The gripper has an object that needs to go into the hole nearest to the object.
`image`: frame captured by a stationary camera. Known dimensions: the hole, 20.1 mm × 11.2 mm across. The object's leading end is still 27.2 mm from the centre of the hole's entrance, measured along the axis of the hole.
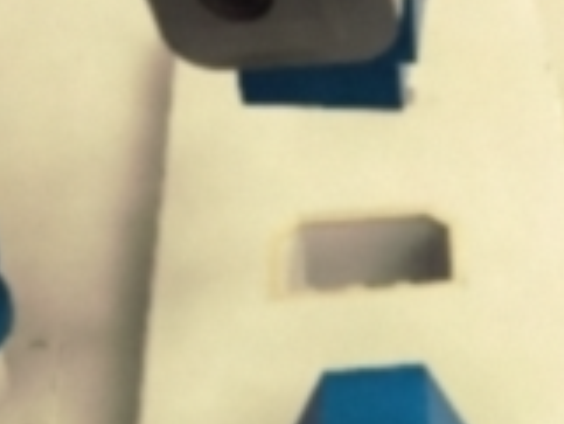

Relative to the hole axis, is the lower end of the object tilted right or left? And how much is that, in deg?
2° right
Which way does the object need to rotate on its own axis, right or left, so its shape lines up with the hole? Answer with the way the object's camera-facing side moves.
right
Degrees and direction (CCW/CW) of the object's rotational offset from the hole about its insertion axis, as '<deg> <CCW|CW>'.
10 CW
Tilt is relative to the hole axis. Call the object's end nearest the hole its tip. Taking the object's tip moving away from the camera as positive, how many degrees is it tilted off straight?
4°
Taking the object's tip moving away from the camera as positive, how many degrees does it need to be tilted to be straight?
-4°
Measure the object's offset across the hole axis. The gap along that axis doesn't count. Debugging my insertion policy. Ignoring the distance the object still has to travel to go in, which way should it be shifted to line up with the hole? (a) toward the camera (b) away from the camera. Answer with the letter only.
b
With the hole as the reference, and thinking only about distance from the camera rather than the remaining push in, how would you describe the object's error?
Closer to the camera than the target
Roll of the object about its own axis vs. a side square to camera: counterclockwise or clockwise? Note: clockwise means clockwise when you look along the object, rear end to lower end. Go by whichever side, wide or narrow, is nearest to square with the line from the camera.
clockwise
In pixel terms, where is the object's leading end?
[327, 82]
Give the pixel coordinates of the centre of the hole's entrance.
[364, 251]
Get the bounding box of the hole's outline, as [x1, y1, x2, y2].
[278, 214, 451, 291]
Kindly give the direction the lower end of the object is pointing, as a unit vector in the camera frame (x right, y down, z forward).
[0.01, 0.73, 0.68]
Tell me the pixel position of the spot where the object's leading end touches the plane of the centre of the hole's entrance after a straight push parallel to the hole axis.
[340, 264]
